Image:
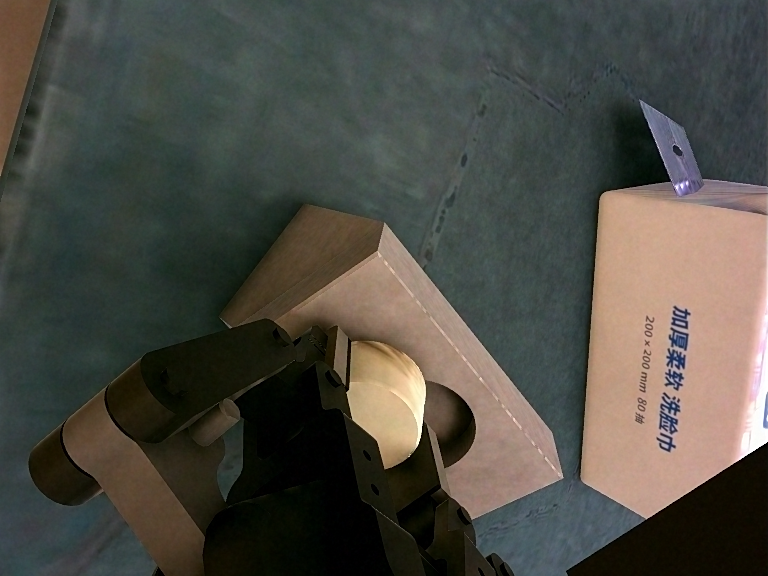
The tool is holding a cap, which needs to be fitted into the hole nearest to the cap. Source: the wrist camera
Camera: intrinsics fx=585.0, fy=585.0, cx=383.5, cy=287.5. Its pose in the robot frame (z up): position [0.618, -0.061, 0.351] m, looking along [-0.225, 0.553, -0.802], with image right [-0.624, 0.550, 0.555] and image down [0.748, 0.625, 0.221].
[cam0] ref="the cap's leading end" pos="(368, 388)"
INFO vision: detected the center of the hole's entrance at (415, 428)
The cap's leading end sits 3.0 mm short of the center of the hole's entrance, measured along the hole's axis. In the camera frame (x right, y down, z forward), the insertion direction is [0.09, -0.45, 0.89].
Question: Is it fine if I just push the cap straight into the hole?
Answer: No. Shift the cap 17.8 mm to the right and 16.8 mm away from the viewer. Then slide it straight in.

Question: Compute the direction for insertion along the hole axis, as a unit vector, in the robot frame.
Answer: [-0.59, 0.26, -0.76]

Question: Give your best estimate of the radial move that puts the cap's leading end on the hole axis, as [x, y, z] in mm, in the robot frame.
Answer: [1.1, 23.4, 7.1]
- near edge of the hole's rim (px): (422, 379)
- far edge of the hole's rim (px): (409, 472)
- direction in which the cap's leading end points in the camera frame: [0.11, -0.46, 0.88]
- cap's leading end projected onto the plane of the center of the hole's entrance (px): (369, 383)
